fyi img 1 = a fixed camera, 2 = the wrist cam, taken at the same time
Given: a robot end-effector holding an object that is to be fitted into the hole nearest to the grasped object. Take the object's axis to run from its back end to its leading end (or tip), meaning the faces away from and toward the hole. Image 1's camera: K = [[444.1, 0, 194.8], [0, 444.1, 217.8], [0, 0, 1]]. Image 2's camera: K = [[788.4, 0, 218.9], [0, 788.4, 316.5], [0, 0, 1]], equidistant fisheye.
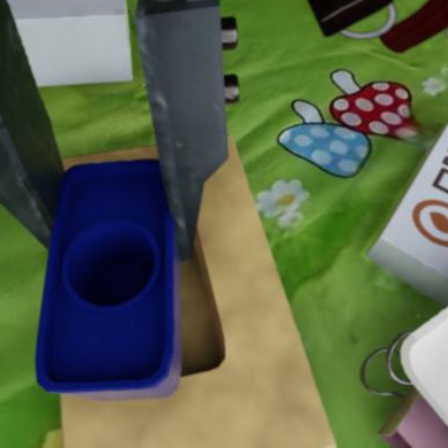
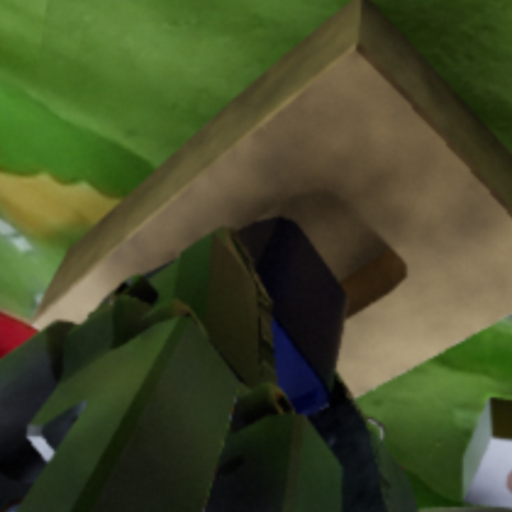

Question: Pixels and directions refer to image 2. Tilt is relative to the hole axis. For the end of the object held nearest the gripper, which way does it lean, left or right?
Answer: left
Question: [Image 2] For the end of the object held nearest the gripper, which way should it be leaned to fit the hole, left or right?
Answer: right
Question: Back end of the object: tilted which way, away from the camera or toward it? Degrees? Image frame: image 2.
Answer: Toward the camera, 2°
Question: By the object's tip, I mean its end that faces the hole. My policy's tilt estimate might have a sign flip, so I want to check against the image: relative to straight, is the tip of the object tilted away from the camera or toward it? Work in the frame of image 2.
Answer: The tip is tilted away from the camera.
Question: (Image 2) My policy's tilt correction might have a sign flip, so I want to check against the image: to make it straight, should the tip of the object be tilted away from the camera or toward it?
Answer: The tip should be tilted toward the camera.
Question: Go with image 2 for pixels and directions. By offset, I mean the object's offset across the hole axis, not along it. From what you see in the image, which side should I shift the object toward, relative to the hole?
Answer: The right
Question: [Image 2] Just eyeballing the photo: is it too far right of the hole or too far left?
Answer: It's too far left.
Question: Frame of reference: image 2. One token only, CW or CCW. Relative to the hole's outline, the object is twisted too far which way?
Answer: CW
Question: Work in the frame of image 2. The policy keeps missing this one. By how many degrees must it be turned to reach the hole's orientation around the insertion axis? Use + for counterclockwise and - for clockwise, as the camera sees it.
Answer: 10°
